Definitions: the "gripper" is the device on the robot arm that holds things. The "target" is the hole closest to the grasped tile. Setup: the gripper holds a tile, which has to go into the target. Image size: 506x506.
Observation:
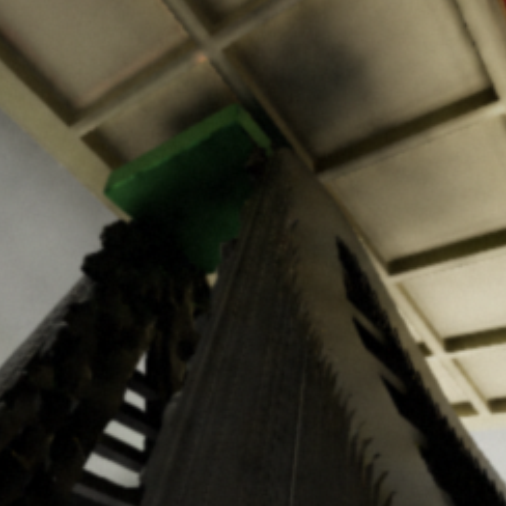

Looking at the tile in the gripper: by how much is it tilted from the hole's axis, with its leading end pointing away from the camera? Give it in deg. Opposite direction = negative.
-1

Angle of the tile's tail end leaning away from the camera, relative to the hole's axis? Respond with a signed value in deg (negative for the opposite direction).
1

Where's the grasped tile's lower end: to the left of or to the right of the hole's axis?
right

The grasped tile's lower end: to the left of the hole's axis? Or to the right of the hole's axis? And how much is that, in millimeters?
right, 5.6 mm

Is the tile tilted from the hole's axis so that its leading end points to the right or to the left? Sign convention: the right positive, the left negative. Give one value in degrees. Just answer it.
-1

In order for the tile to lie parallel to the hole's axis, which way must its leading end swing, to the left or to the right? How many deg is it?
right, 1 degree

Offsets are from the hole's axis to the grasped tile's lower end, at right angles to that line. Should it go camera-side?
Yes.

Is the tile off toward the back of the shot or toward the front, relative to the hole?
Toward the back

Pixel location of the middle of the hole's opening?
[188, 158]

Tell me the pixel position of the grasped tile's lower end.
[216, 191]

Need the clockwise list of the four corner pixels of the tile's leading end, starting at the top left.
[107, 173], [237, 99], [329, 209], [202, 258]

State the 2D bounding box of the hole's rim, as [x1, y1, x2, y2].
[77, 57, 302, 232]

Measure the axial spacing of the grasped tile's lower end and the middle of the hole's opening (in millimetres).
4.9 mm

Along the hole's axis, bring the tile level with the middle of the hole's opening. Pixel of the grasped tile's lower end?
[219, 171]

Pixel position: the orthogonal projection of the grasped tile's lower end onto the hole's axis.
[184, 178]
